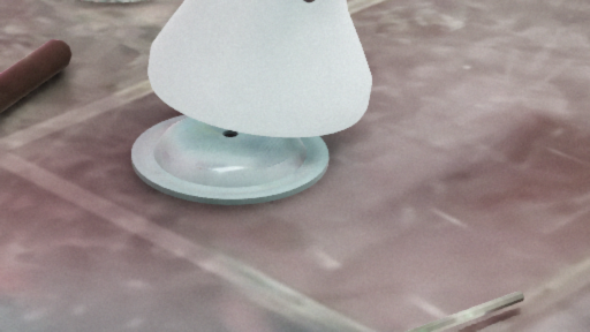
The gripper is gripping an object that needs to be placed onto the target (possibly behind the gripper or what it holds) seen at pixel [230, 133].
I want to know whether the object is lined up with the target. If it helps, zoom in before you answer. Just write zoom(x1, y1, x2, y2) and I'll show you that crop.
zoom(80, 0, 410, 330)
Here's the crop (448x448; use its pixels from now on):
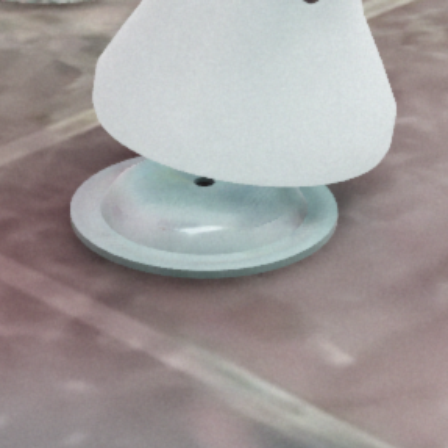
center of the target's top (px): (204, 181)
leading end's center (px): (241, 124)
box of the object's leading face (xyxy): [92, 66, 387, 188]
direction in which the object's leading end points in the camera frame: [-0.15, 0.90, 0.41]
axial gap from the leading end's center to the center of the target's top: 5 mm
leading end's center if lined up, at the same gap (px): (204, 158)
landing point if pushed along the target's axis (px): (240, 147)

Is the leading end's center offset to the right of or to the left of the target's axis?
right

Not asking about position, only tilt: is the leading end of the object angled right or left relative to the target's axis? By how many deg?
left, 7°

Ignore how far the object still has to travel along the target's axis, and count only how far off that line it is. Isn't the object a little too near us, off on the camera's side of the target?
No

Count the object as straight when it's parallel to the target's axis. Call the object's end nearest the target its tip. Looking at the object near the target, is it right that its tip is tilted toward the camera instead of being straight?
Yes

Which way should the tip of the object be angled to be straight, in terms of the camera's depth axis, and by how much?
Away from the camera, 3°
